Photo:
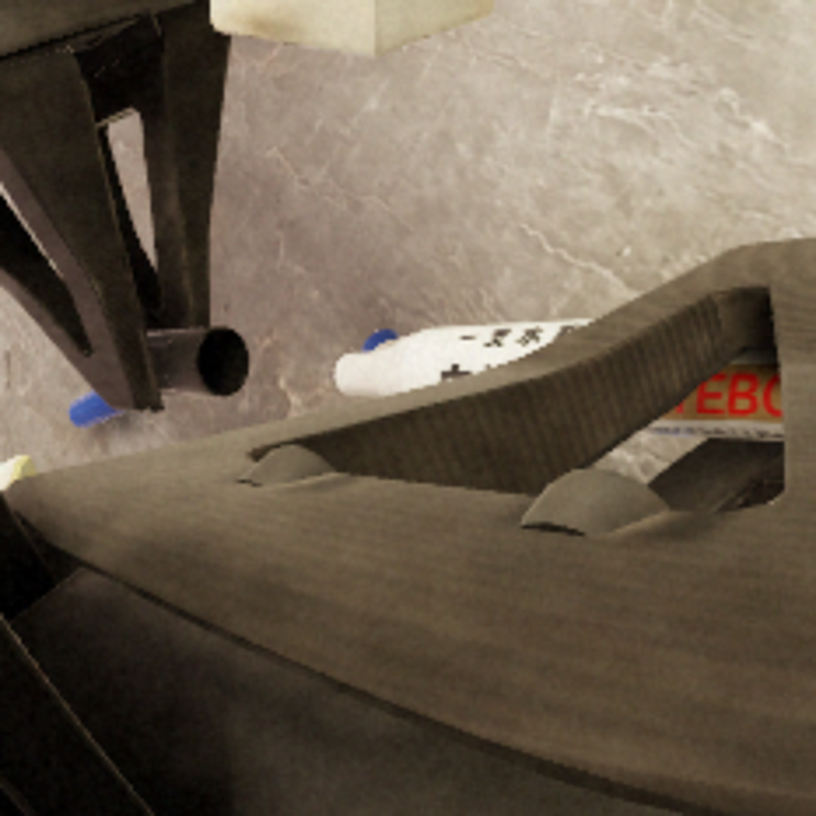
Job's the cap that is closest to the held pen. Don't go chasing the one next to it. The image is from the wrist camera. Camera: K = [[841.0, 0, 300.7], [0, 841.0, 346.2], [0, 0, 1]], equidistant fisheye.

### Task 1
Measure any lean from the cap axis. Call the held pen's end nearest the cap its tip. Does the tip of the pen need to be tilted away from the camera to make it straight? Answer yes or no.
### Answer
no
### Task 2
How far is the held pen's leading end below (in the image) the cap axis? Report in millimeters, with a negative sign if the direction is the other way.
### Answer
+2.5
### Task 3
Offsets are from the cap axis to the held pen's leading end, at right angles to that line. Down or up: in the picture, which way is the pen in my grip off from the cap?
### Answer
down
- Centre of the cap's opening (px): (223, 361)
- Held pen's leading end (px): (331, 374)
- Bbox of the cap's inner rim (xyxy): [198, 330, 246, 392]
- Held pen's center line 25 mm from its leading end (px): (439, 375)
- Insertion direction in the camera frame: [-0.70, 0.02, 0.71]
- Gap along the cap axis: 32.3 mm
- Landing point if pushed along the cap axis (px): (211, 374)
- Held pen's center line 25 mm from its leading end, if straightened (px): (453, 373)
